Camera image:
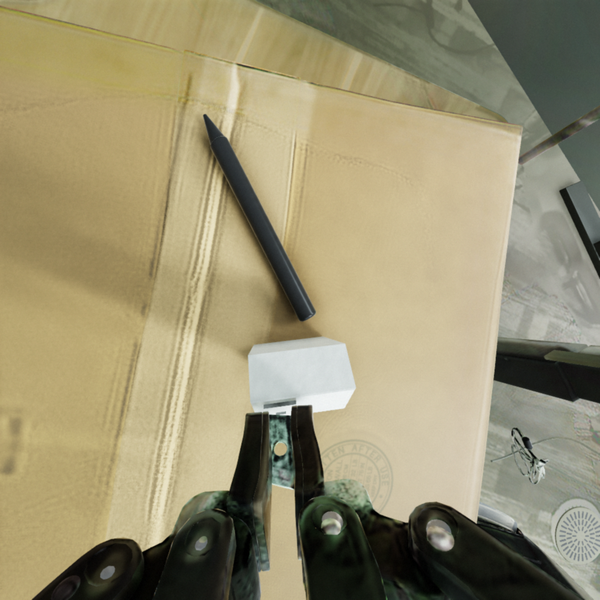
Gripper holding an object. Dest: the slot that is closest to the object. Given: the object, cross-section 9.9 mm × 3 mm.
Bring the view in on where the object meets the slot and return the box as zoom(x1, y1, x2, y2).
zoom(170, 330, 330, 490)
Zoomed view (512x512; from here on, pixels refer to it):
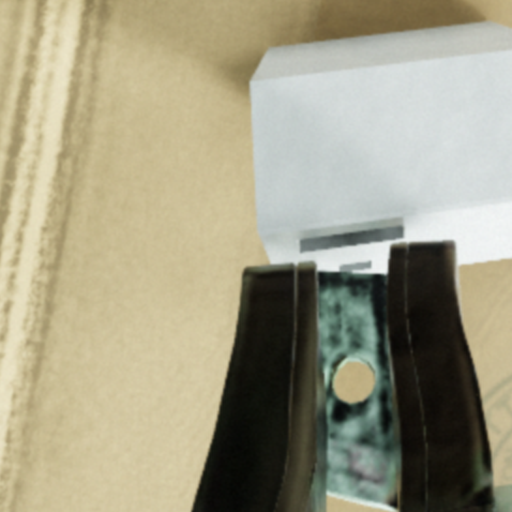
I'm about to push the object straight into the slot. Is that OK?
Not yet. Tilt the object's back end 4 deg right and 5 deg away from the camera, pivoting on its leading end. Move the object 1.8 mm toward the camera. Then slide it straight in.
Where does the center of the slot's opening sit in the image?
[351, 239]
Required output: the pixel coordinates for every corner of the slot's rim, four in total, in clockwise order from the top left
[295, 239], [405, 224], [404, 238], [299, 253]
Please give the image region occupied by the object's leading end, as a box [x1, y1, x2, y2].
[308, 261, 390, 276]
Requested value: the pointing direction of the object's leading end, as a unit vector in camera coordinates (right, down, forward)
[-0.08, -0.78, 0.62]
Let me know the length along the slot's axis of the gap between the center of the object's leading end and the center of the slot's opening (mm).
3.0 mm
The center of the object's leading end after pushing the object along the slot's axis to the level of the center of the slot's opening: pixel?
[347, 243]
